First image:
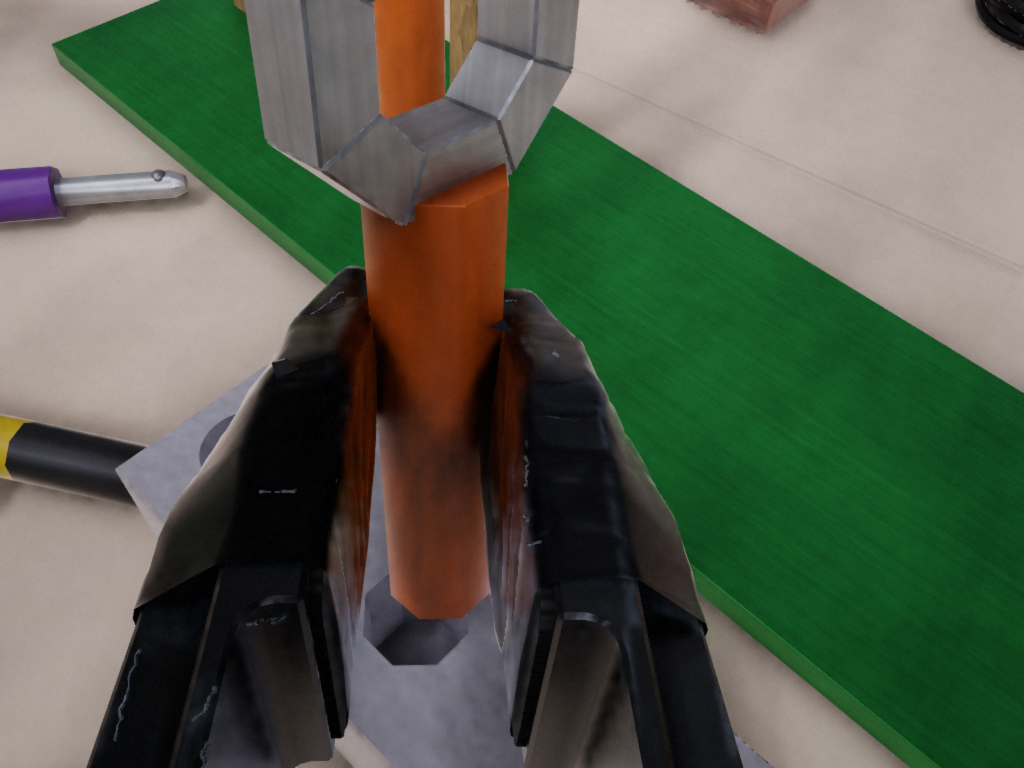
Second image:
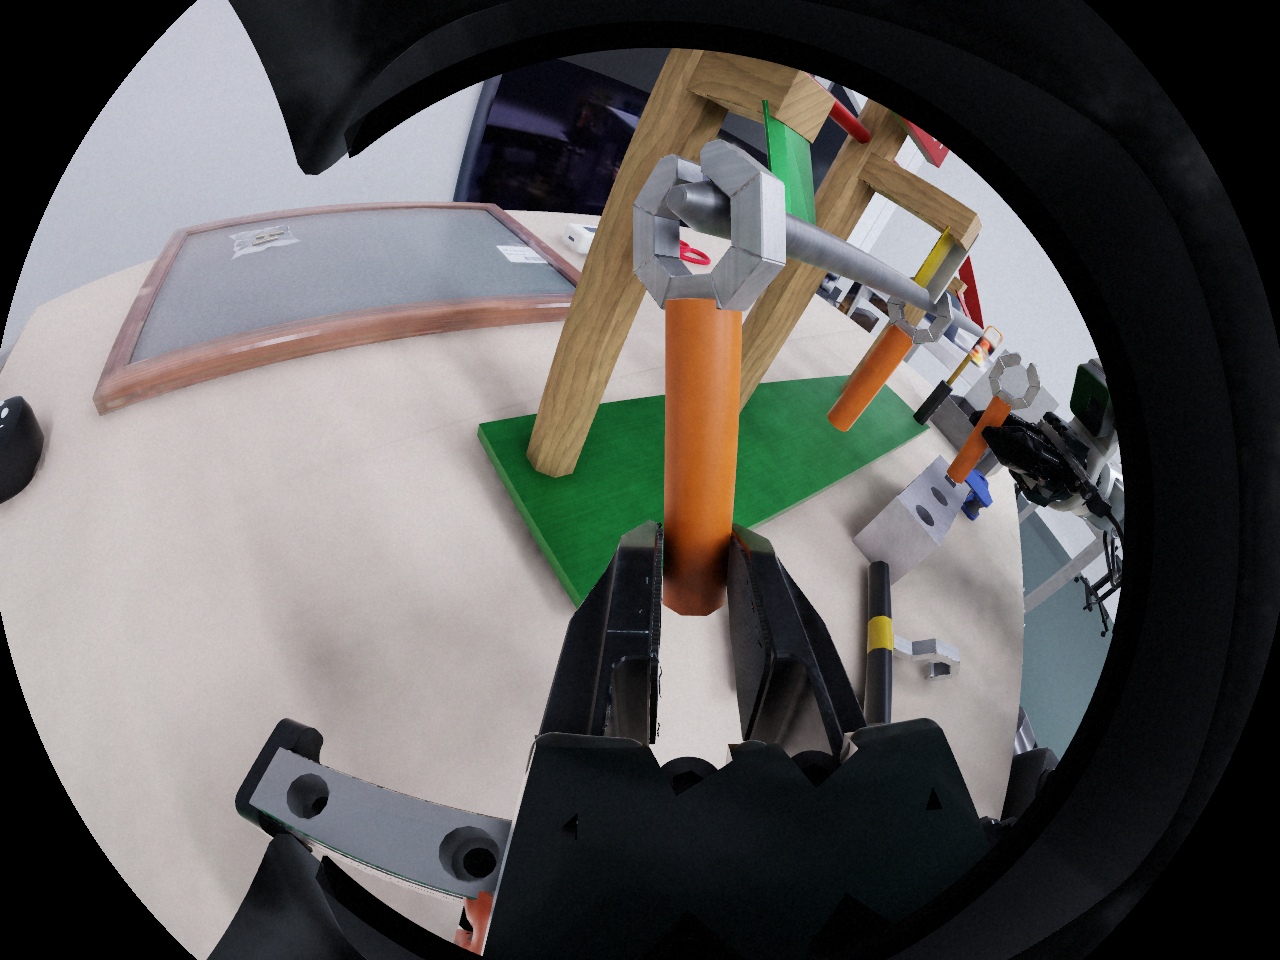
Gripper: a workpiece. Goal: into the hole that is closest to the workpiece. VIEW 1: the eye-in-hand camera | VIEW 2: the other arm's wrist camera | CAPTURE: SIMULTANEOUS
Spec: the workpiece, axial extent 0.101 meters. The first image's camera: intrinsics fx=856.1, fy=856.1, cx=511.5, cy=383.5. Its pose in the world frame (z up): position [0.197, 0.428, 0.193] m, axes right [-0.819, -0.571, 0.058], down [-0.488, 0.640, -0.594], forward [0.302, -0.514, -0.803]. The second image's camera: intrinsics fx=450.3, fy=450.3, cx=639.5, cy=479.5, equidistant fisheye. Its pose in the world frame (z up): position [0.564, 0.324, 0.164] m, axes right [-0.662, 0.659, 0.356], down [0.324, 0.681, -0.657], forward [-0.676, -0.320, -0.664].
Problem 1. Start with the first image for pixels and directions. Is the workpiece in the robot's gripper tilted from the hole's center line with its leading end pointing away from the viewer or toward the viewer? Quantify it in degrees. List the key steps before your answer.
Leading end at [440, 578]
50 mm back along its center line: [437, 318]
If it were straight, that would be at [436, 388]
The difference has a component of 77.3 px away from the viewer
At about 6.94 px/mm, that's 77.3 / 6.94 = 11.1 mm
Its top leans asin(11.1 / 50) = 13° that way, so its leading end points toward the viewer
Answer: toward, 13°
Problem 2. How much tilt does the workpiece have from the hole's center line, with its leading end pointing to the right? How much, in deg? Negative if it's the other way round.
-1
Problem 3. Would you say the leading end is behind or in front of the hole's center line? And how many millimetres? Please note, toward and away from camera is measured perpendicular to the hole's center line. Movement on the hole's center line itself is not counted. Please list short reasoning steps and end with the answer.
The first image: leading end at [440, 578], hole at [416, 613]
The second image: leading end at [955, 476], hole at [939, 496]
Let g be the gap along the axis, d the offset away from the first image's camera, and s the offset to the right in the first image
s ≈ 4.3 mm
In the first image it looks 4.8 mm out along the axis: 0.37 g + 0.93 d - 0.04 s = 4.8
In the second image it looks 18.6 mm out along the axis: 0.95 g - 0.26 d + 0.2 s = 18.6
Solving: g = 18.2 mm, d = -1.9 mm
Answer: in front, 1.9 mm
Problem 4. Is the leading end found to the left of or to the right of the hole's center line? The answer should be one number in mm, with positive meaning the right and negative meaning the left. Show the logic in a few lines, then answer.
Leading end at [440, 578], hole at [416, 613]
Gap along the axis ≈ 18.2 mm
Pushed straight in, it lands at [441, 622]
Its miss has a component of 25.0 px to the right
Scale that way ≈ 5.83 px/mm
Offset = 25.0 / 5.83 = 4.3 mm
Answer: 4.3
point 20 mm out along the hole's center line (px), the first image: [412, 564]
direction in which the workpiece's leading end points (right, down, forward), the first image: [-0.05, 0.76, 0.65]
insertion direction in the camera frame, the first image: [-0.06, 0.59, 0.80]
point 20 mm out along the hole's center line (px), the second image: [957, 478]
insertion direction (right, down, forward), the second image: [-0.36, 0.66, 0.66]
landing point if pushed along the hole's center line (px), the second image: [938, 492]
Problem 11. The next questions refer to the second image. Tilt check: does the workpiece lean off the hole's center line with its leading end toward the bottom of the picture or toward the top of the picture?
down
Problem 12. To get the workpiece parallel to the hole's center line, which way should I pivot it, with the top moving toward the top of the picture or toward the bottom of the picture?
down
